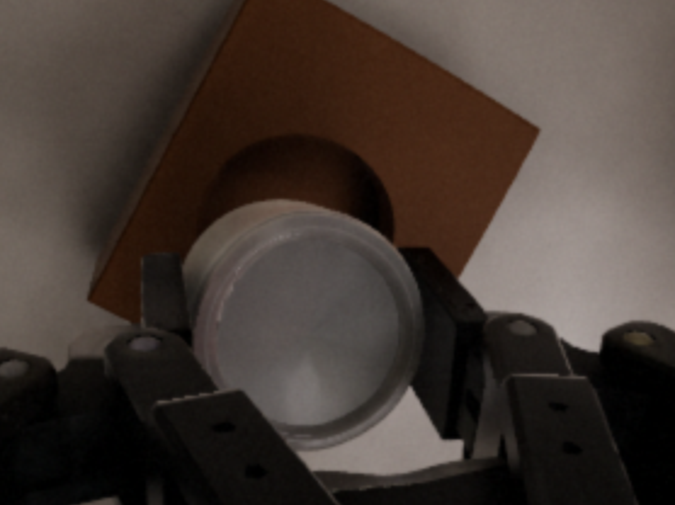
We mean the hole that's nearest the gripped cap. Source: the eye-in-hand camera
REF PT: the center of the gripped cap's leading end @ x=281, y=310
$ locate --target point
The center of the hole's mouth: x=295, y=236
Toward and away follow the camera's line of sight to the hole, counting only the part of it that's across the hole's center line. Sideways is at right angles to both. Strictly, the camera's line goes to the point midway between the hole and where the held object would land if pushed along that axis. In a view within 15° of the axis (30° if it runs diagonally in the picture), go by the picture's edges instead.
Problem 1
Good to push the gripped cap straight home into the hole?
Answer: Not yet. Swing the gripped cap's rear end 4 deg to the left and 6 deg further from the camera, pivoting on its leading end. Move the gripped cap 10 mm to the right and 5 mm nearer to the camera. Then push it straight in.
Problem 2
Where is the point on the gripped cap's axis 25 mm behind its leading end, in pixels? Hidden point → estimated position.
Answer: x=303, y=338
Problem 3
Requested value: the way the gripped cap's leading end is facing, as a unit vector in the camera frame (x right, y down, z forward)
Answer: [-0.02, -0.11, 0.99]
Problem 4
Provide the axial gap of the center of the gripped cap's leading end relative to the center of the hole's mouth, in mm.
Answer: 23 mm
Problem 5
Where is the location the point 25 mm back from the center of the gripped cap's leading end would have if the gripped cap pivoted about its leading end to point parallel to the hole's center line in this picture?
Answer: x=301, y=355
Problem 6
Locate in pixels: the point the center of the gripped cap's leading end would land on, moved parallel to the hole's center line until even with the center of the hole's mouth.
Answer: x=267, y=278
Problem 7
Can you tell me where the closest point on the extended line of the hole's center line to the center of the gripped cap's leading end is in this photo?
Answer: x=313, y=263
